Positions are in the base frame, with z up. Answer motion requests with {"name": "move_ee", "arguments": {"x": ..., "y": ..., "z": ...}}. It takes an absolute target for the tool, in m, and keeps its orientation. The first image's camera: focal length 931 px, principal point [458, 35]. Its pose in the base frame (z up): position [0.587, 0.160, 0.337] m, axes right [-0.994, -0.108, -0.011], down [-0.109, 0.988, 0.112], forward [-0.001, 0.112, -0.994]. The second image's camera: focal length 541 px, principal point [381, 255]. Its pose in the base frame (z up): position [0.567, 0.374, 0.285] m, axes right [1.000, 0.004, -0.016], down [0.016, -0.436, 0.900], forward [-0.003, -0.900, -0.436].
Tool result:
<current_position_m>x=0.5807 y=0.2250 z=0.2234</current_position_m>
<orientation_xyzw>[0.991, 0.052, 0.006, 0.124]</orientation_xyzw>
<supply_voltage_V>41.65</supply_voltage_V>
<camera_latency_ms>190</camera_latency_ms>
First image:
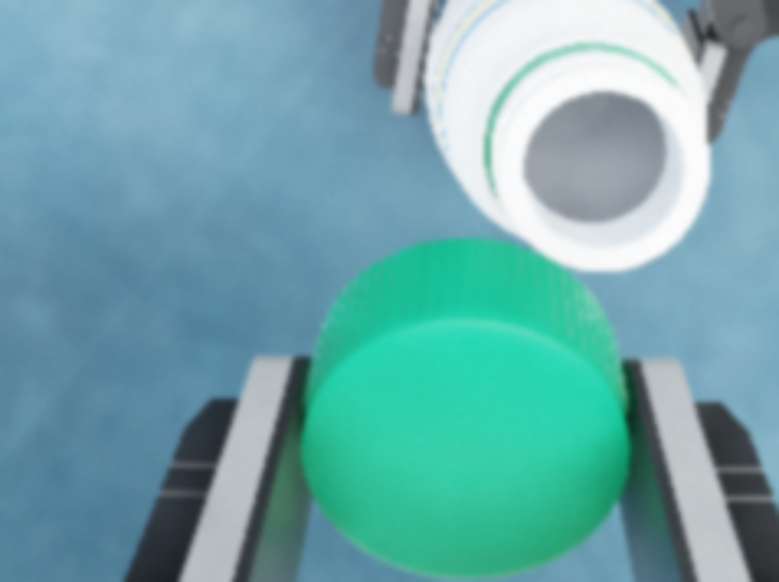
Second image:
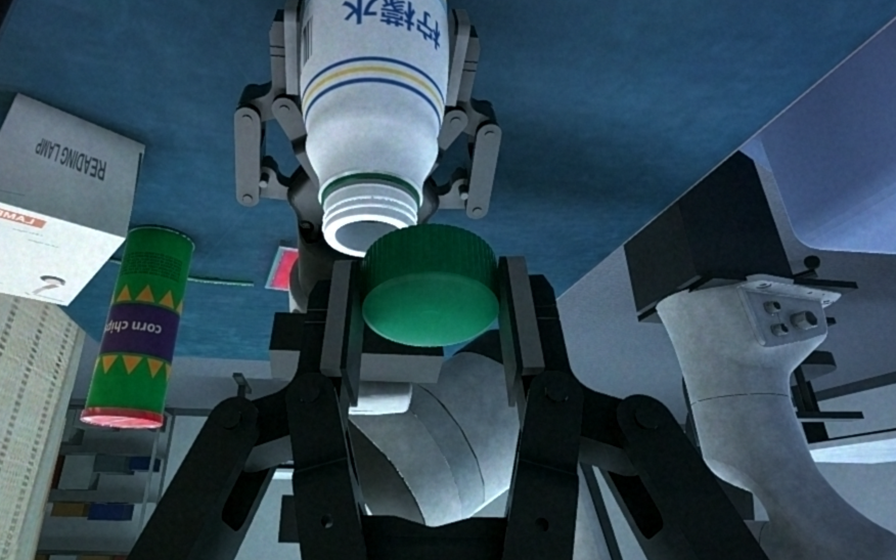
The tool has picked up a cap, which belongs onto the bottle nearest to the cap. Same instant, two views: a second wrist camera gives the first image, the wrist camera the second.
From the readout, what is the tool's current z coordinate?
0.2234

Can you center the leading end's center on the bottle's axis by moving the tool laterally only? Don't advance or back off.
{"name": "move_ee", "arguments": {"x": 0.5613, "y": 0.2009, "z": 0.2234}}

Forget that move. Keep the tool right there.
{"name": "move_ee", "arguments": {"x": 0.5807, "y": 0.2250, "z": 0.2234}}
